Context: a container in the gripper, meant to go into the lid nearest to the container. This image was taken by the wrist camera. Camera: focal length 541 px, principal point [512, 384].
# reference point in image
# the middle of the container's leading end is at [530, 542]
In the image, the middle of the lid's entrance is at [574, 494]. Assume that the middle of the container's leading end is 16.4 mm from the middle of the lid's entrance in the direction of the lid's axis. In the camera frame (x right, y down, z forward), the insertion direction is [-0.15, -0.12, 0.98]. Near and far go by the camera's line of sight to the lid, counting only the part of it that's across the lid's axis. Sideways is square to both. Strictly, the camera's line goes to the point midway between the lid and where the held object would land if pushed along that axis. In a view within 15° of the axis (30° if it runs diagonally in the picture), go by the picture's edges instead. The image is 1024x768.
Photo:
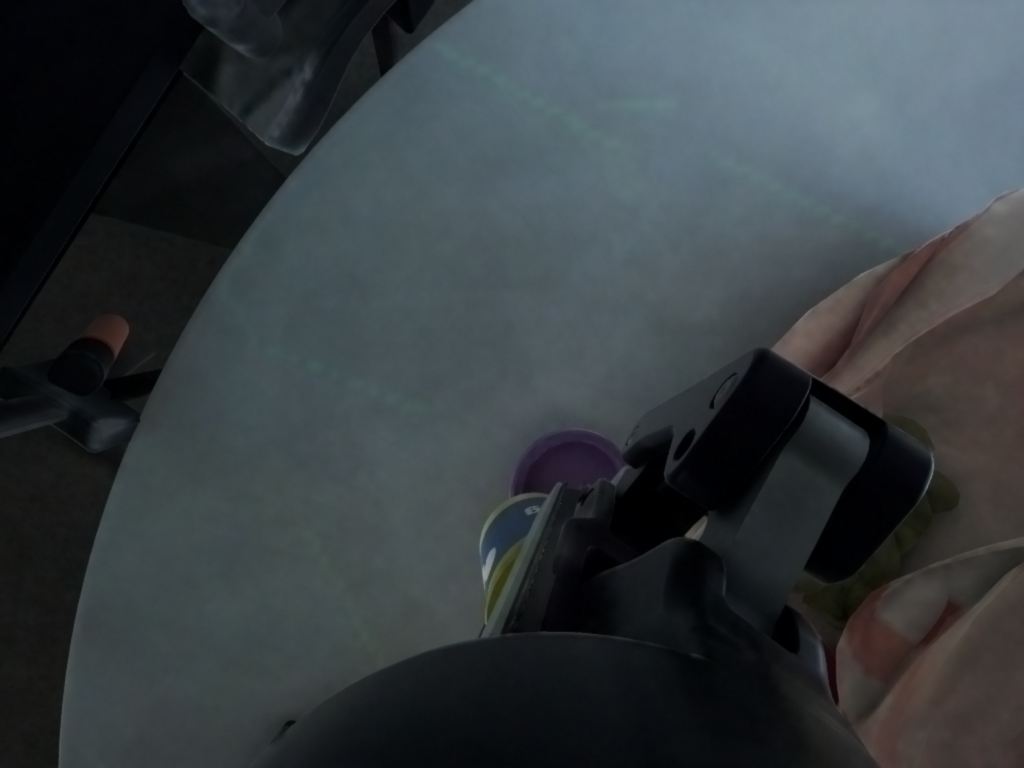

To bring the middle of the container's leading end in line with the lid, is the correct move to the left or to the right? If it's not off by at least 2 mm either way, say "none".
Right
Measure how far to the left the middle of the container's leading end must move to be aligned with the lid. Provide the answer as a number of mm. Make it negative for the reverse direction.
-24
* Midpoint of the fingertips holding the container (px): [554, 575]
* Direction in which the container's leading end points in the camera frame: [-0.17, -0.13, 0.98]
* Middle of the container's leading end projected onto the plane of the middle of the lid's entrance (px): [522, 524]
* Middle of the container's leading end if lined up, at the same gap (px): [586, 509]
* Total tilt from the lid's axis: 2°
